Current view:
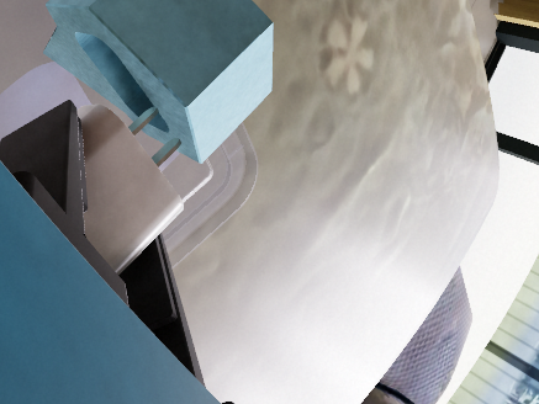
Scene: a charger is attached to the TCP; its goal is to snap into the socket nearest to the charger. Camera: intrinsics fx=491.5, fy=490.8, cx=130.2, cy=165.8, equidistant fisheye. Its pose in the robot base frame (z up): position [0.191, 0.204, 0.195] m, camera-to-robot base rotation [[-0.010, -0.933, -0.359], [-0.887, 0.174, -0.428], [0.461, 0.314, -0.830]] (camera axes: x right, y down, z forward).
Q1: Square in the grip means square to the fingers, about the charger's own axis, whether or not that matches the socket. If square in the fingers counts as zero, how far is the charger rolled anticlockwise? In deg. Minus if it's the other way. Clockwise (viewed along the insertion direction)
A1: 12
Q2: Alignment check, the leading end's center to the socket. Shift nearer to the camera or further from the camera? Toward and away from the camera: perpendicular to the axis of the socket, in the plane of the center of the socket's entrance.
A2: Further
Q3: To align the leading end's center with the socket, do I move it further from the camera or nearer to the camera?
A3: Further
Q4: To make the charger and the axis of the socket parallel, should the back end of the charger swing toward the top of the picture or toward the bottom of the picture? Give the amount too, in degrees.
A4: 1° down
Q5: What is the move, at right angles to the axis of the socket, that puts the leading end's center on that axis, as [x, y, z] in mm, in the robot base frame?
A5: [9.5, 7.1, -19.7]
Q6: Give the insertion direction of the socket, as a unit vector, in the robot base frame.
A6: [0.60, -0.80, 0.00]
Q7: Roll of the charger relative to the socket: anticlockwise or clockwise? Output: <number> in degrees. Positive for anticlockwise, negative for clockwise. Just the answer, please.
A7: 12
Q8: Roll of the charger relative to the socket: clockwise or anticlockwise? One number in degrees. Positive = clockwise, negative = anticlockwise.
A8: -12
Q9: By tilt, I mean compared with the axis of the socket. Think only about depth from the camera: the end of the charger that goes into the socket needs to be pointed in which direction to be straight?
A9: Toward the camera
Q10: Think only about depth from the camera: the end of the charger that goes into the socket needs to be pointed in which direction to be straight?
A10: Toward the camera
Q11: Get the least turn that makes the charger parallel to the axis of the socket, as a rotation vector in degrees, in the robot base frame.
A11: [-5, -4, 5]
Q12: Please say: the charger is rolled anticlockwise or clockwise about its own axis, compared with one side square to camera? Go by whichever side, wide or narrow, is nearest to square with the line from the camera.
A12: Clockwise
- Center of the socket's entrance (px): [121, 82]
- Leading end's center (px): [167, 123]
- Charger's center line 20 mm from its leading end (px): [122, 166]
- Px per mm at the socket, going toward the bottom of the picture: 3.0
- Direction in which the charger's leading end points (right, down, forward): [0.70, -0.67, 0.26]
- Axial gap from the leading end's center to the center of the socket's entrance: 1.3 mm
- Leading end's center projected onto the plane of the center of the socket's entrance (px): [170, 120]
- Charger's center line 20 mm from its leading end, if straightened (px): [122, 168]
